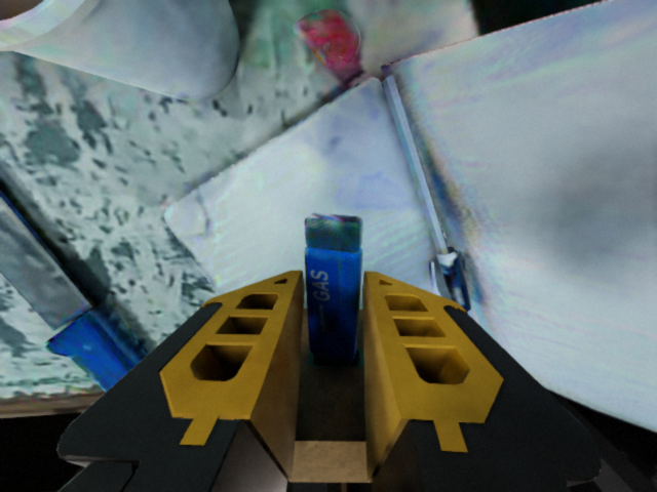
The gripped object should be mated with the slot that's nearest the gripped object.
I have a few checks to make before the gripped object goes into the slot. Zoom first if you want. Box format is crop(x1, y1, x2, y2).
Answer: crop(170, 190, 420, 440)
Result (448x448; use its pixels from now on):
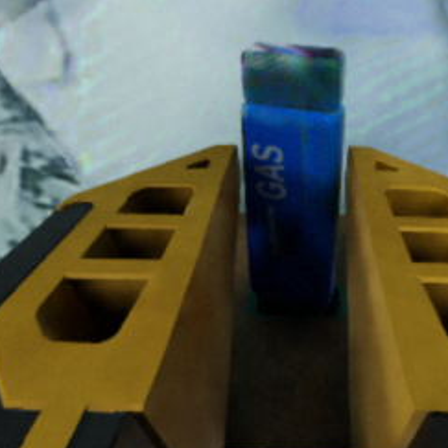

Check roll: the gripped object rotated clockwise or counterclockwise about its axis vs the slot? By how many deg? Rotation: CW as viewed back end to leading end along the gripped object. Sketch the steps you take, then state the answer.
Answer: Across its leading end, its midline runs from (254, 282) to (330, 302)
Matched to the slot, that would run from (252, 292) to (330, 292)
So it's rolled about 18° clockwise
Final answer: clockwise, 18°

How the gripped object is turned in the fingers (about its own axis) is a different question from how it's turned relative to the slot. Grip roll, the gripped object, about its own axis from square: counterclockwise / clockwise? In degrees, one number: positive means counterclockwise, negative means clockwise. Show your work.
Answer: Across its leading end, its midline runs from (254, 282) to (330, 302)
Square in the fingers, that would run from (252, 290) to (330, 293)
So it's rolled about 15° clockwise
Final answer: -15

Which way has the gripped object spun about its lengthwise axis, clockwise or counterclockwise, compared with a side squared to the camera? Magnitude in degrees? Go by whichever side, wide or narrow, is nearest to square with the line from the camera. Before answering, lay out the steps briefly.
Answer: Across its leading end, its midline runs from (254, 282) to (330, 302)
Square to the camera, that would run from (252, 291) to (330, 292)
So it's rolled about 16° clockwise
Final answer: clockwise, 16°

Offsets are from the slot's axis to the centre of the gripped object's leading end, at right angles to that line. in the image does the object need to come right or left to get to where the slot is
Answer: right

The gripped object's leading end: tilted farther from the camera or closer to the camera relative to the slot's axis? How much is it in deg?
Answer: farther, 5°

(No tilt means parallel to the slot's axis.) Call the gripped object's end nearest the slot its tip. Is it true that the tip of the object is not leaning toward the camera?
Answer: Yes
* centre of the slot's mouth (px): (297, 298)
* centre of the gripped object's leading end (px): (291, 292)
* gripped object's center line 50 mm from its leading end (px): (293, 123)
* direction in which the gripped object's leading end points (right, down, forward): [0.00, 0.91, 0.41]
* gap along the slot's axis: 1.9 mm
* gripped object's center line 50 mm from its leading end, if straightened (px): (297, 115)
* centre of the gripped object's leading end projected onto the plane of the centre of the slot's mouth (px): (291, 297)
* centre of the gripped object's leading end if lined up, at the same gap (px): (297, 293)
